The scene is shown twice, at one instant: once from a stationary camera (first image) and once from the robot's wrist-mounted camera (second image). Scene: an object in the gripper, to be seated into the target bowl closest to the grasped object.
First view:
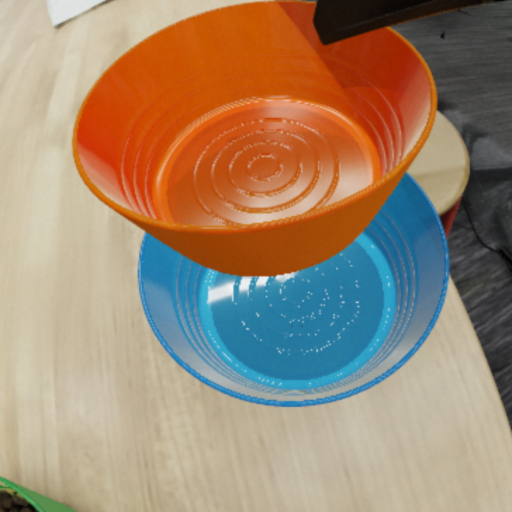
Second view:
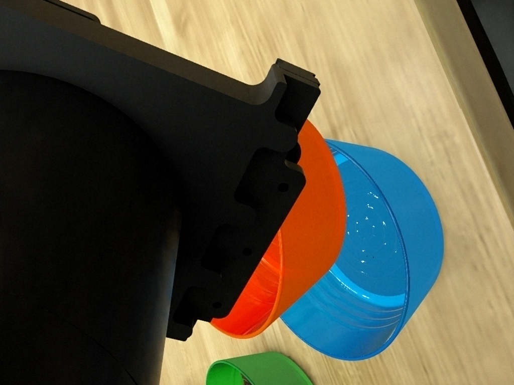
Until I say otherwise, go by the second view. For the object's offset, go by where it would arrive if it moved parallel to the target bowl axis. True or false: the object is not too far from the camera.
False

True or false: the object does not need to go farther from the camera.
True
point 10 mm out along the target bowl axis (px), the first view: (289, 226)
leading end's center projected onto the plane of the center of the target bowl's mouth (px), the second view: (287, 192)
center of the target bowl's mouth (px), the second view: (309, 249)
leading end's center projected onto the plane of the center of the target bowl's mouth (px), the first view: (266, 179)
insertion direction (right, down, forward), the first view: [0.16, 0.47, 0.87]
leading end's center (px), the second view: (280, 194)

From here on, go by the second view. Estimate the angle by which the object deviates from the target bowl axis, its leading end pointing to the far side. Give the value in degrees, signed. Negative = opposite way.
-1

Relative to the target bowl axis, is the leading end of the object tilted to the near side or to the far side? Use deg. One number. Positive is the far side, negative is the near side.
-1
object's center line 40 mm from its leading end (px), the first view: (249, 95)
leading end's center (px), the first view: (265, 172)
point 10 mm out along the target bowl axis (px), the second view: (295, 254)
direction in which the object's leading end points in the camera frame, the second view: [0.80, -0.22, 0.56]
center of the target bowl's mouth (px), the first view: (290, 241)

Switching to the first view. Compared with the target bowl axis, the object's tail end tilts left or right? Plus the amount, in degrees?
left, 1°
